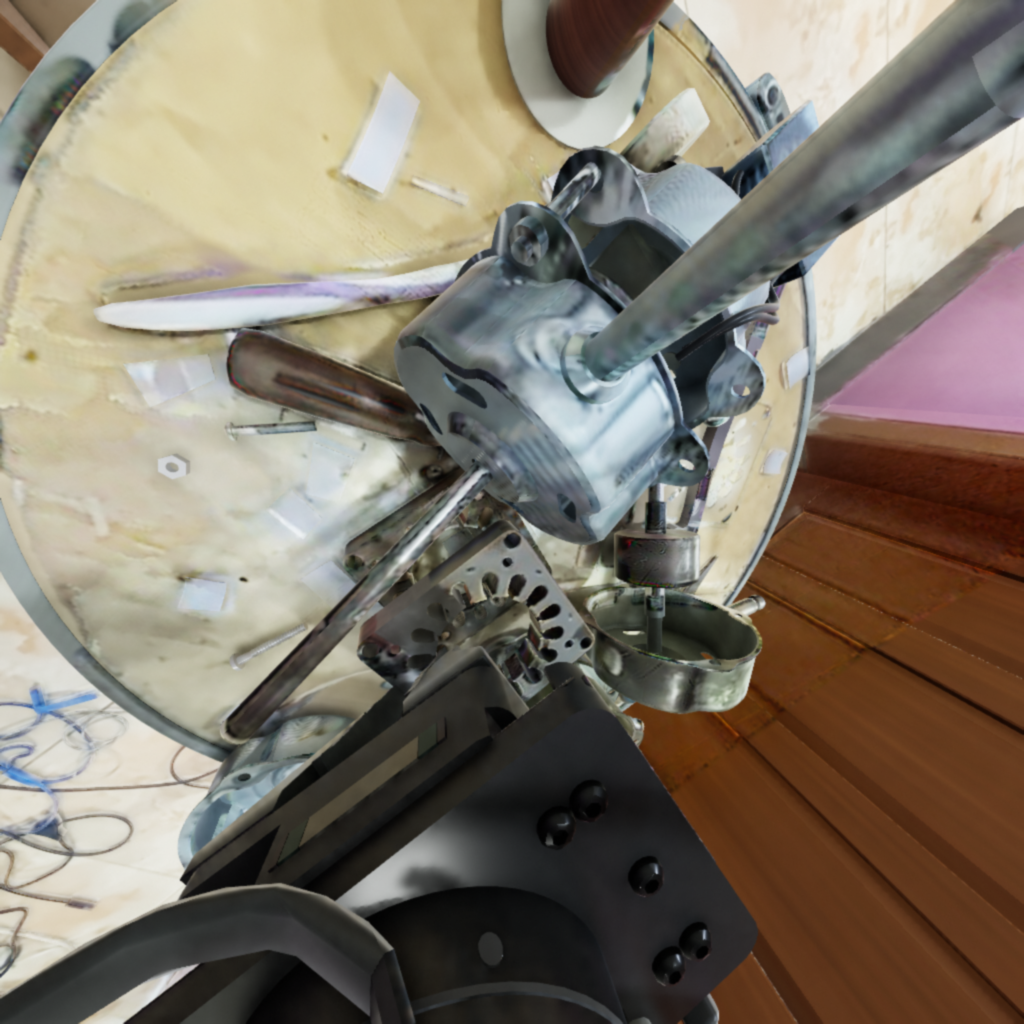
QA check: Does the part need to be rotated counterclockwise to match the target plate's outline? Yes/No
No
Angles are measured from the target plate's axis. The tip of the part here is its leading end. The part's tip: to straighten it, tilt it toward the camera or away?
Toward, by 4°.
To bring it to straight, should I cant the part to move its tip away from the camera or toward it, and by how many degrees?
Tip toward the camera, 4°
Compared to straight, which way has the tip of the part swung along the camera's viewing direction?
Away from the camera
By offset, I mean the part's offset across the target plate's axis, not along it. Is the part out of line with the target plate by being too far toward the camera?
No
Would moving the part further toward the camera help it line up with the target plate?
Yes
